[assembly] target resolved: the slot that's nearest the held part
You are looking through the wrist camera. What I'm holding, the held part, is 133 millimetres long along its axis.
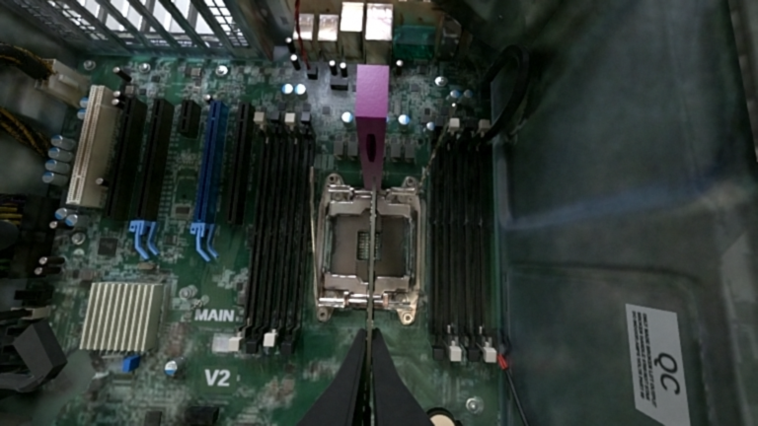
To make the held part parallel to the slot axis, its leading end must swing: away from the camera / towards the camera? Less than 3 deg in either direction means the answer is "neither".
Towards
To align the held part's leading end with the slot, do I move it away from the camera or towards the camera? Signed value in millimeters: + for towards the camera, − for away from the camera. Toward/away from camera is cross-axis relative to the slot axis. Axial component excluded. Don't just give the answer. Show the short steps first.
Leading end at (374, 191), slot at (371, 149)
Gap along the axis ≈ 16.6 mm
Pushed straight in, it lands at (375, 157)
Its miss has a component of 7.3 px away from the camera
Scale that way ≈ 0.79 px/mm
Offset = 7.3 / 0.79 = 9.2 mm
=> 9.2
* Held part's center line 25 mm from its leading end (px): (372, 243)
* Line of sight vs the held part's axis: 67 deg
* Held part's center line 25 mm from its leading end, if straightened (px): (372, 244)
